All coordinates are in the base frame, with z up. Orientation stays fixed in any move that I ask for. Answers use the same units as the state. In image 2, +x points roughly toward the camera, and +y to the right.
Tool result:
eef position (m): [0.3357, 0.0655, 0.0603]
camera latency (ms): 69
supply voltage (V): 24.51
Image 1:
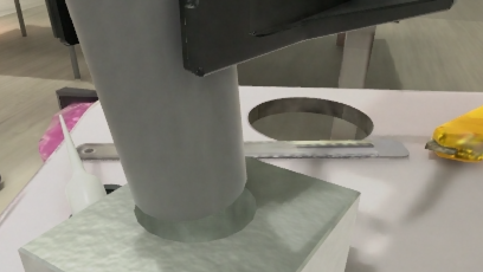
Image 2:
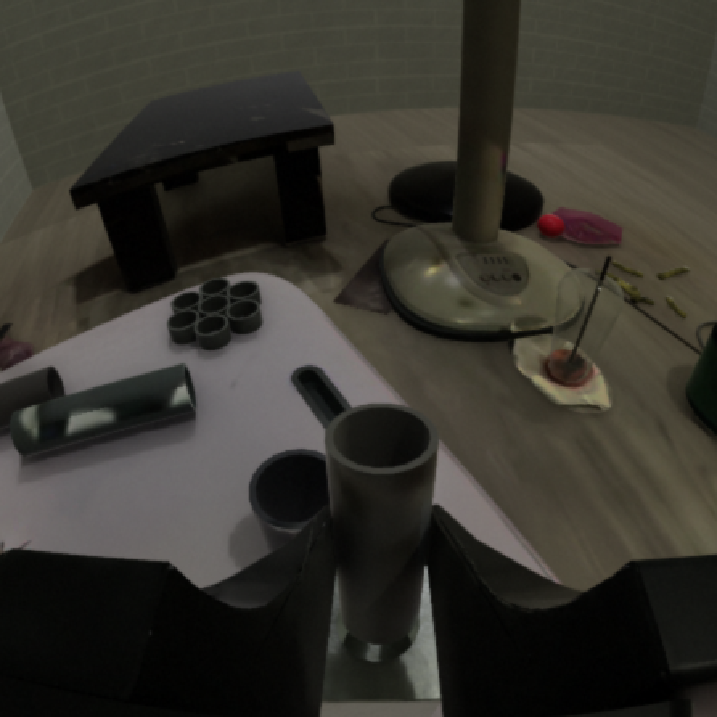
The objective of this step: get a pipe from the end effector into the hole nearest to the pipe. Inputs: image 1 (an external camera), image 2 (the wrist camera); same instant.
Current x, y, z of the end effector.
[0.3357, 0.0655, 0.0603]
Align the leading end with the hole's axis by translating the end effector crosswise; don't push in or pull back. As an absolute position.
[0.3372, 0.0649, 0.0603]
